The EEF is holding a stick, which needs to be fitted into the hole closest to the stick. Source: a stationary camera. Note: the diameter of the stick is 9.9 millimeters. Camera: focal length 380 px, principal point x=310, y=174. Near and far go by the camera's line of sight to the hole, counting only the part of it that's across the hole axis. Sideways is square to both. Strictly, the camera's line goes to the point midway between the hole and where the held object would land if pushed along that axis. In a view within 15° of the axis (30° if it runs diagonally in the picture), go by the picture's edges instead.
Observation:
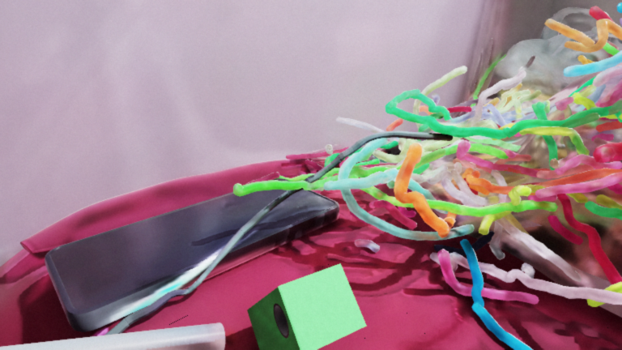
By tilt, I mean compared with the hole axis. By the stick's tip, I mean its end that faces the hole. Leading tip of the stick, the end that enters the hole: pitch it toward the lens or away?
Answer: Toward the lens
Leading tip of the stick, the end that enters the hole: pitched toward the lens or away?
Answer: Away
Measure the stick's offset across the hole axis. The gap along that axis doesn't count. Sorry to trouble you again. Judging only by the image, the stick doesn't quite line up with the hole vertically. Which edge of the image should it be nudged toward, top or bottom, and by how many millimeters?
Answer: Bottom, 2.1 mm
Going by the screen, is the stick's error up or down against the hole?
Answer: The error is up on the screen.
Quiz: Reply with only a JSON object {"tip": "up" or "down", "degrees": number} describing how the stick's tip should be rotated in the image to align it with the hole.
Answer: {"tip": "up", "degrees": 13}
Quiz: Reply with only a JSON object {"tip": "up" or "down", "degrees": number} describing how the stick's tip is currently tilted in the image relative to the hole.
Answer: {"tip": "down", "degrees": 13}
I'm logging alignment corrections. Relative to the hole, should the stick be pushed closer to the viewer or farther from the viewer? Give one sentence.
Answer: It should be pushed closer to the viewer.
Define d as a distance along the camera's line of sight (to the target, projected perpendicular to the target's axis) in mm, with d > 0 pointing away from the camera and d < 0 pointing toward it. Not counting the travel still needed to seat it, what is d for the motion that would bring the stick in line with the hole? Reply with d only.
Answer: -2.3
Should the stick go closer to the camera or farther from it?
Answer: Closer
